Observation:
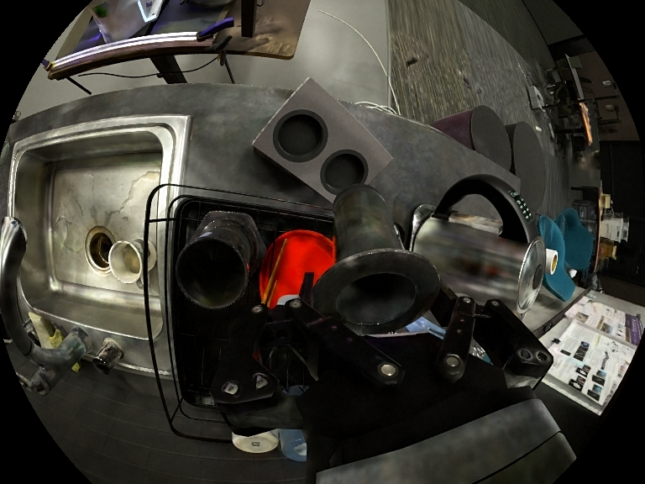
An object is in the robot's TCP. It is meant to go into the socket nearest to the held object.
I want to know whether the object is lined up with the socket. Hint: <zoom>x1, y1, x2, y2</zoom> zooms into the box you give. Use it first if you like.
<zoom>250, 100, 520, 370</zoom>
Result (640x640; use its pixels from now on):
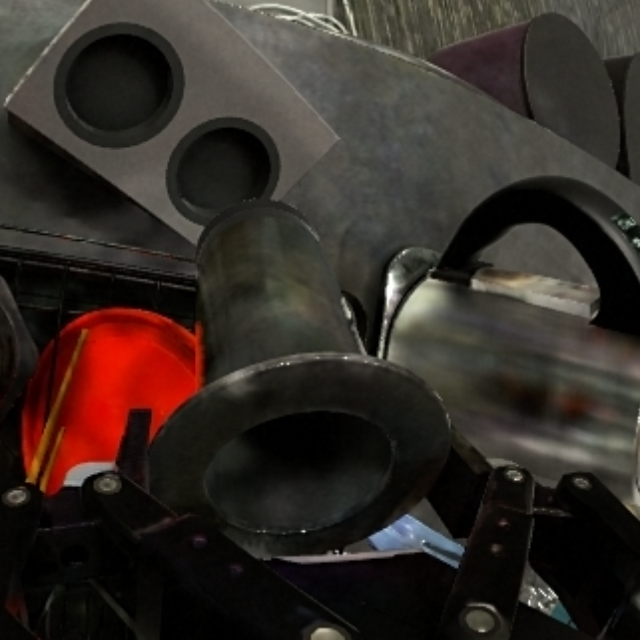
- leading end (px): [257, 255]
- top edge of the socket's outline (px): [226, 126]
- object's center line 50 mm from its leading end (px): [272, 321]
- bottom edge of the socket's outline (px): [222, 218]
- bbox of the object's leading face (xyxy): [195, 197, 318, 308]
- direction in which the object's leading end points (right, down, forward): [0.03, -0.59, 0.80]
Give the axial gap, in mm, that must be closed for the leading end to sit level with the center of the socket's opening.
Unclear at this size: about 67 to 99 mm. A closer look would help.
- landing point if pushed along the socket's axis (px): [208, 186]
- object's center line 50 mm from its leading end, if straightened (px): [301, 321]
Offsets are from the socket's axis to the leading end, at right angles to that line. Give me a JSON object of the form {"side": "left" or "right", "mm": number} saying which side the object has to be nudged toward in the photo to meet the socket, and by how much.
{"side": "right", "mm": 9.1}
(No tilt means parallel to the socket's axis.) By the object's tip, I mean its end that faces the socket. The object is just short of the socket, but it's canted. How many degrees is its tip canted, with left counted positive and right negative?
-13°
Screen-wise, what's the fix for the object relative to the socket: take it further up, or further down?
Take it further up on the screen.
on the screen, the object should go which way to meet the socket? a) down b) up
b
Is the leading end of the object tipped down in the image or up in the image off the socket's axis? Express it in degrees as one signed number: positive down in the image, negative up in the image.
1
